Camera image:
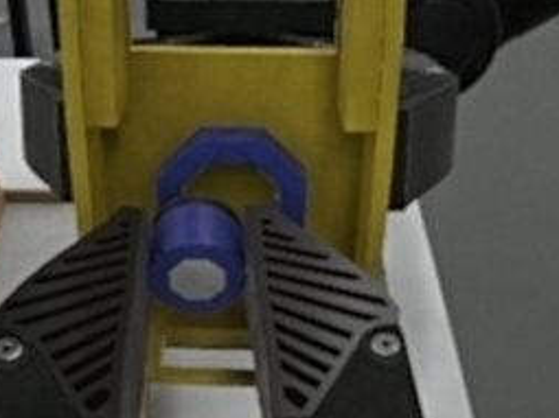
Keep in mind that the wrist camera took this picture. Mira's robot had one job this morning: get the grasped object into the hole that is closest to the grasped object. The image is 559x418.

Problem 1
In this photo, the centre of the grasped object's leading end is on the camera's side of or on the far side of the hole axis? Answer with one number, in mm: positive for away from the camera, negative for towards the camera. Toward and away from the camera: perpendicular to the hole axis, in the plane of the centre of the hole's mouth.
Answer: 4.6

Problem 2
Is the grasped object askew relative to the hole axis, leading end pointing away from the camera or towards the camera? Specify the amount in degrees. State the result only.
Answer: Towards, 5°

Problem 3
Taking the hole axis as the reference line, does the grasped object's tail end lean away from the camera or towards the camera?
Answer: Away

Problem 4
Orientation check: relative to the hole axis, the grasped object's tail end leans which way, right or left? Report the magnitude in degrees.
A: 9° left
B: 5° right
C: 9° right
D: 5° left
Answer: B

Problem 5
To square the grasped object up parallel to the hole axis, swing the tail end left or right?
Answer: Left

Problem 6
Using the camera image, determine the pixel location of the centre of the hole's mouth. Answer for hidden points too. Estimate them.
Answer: (230, 207)

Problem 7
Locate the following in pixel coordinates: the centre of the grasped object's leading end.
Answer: (196, 226)

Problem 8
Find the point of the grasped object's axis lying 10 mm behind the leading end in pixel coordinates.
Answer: (196, 252)

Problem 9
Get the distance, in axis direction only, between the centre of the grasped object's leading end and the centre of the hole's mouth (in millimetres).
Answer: 2.5 mm

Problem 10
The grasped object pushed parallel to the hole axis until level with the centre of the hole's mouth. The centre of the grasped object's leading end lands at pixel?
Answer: (197, 220)

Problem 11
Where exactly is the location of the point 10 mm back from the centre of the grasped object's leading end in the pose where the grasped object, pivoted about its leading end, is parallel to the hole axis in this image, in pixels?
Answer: (193, 249)

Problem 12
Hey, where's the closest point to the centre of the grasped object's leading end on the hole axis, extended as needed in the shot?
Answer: (230, 213)
